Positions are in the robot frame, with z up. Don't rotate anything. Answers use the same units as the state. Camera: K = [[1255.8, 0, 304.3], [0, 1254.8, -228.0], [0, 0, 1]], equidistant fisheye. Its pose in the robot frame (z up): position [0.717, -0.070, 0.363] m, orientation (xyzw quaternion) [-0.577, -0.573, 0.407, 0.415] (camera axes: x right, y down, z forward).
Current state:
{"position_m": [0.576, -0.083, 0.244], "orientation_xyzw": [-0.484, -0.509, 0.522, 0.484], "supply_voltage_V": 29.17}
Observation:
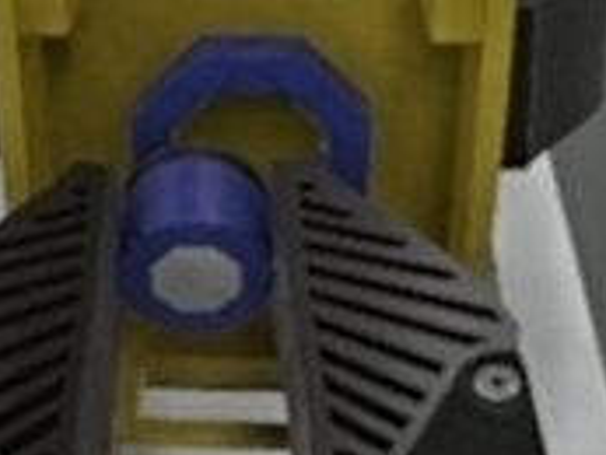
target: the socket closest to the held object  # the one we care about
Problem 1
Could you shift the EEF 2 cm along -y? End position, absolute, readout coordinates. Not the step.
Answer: [0.576, -0.103, 0.244]
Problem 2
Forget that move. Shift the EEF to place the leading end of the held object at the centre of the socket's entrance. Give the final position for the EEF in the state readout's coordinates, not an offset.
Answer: [0.573, -0.075, 0.248]
